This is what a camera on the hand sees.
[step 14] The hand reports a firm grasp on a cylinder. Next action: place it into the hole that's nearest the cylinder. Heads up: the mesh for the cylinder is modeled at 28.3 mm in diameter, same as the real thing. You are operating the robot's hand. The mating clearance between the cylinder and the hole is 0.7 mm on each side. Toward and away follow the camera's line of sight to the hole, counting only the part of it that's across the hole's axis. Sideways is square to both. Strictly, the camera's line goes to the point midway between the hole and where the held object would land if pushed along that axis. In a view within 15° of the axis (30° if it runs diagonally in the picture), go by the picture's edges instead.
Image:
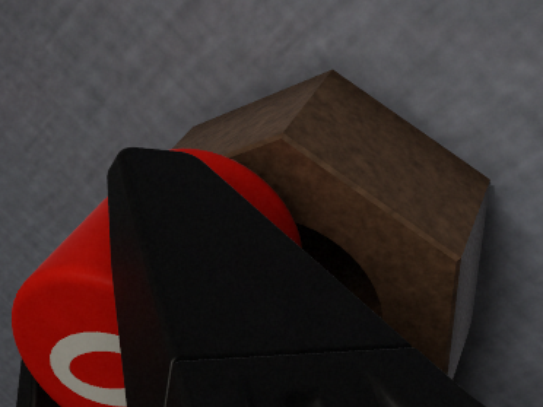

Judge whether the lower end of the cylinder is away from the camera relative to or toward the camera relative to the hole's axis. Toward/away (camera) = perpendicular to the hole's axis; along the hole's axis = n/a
Toward

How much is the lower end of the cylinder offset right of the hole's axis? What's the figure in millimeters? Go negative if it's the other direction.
-14.7

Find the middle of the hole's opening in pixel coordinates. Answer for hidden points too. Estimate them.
(286, 300)

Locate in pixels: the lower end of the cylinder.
(212, 230)

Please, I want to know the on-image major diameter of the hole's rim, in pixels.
199 px

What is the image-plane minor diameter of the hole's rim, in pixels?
138 px

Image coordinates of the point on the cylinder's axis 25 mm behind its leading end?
(125, 345)

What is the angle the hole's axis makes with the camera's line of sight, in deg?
46°

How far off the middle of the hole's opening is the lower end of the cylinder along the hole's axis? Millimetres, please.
2.5 mm

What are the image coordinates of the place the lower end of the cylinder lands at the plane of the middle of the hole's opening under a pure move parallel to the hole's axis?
(219, 221)

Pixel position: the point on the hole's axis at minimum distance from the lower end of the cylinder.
(280, 310)

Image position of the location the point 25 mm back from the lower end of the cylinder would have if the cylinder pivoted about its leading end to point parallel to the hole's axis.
(123, 345)
